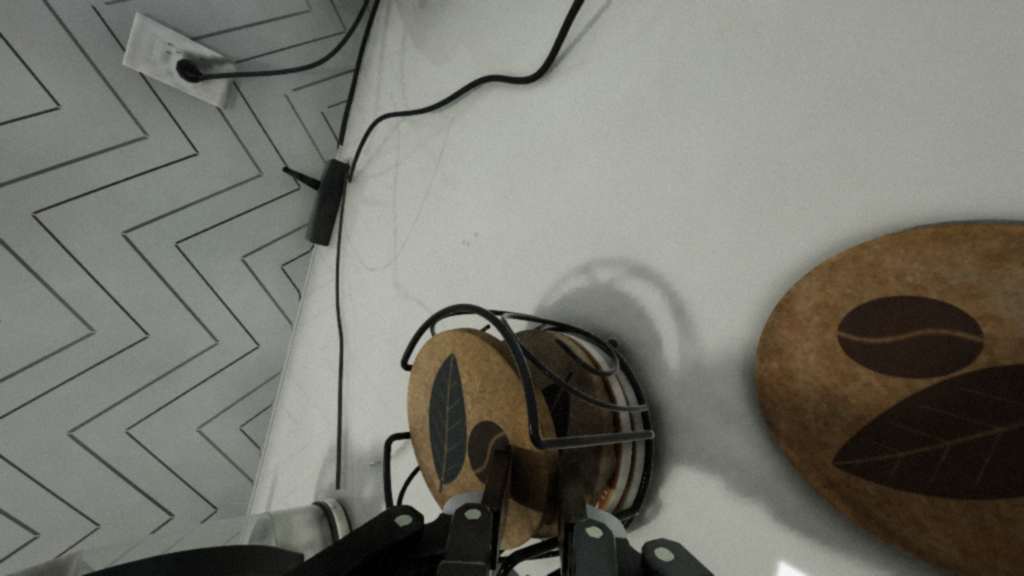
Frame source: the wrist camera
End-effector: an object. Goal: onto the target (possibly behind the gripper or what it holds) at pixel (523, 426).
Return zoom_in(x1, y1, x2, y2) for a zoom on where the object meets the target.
zoom_in(300, 146, 730, 576)
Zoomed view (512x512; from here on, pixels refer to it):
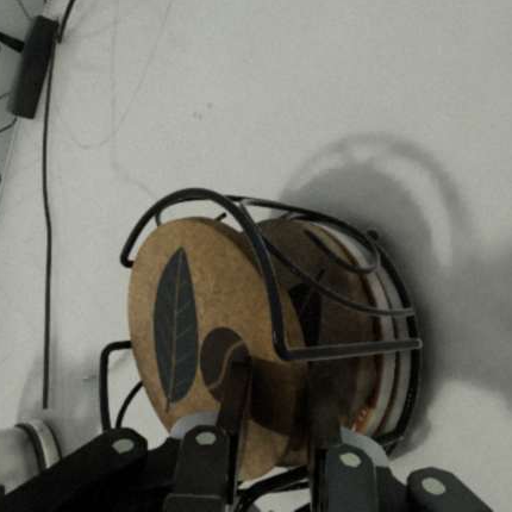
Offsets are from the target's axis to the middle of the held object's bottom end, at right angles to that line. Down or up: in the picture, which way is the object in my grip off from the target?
down
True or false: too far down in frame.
True
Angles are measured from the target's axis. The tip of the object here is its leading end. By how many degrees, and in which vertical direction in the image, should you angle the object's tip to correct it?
16° down
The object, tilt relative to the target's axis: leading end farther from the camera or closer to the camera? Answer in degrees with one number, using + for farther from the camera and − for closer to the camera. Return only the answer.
+2
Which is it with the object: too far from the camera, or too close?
Too far from the camera, 4.2 mm.
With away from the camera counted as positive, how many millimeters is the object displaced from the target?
4.2 mm
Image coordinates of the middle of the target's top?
[265, 333]
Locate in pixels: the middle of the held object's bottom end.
[211, 339]
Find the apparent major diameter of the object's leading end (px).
263 px
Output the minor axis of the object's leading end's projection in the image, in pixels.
153 px
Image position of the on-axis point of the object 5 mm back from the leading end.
[201, 343]
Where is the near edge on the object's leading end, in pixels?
[304, 334]
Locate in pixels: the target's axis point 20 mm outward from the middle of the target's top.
[229, 335]
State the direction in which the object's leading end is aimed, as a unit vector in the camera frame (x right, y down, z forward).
[0.69, -0.07, 0.72]
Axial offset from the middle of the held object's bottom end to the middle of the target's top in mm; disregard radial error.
26.1 mm
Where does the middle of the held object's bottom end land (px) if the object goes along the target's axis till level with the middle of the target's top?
[259, 336]
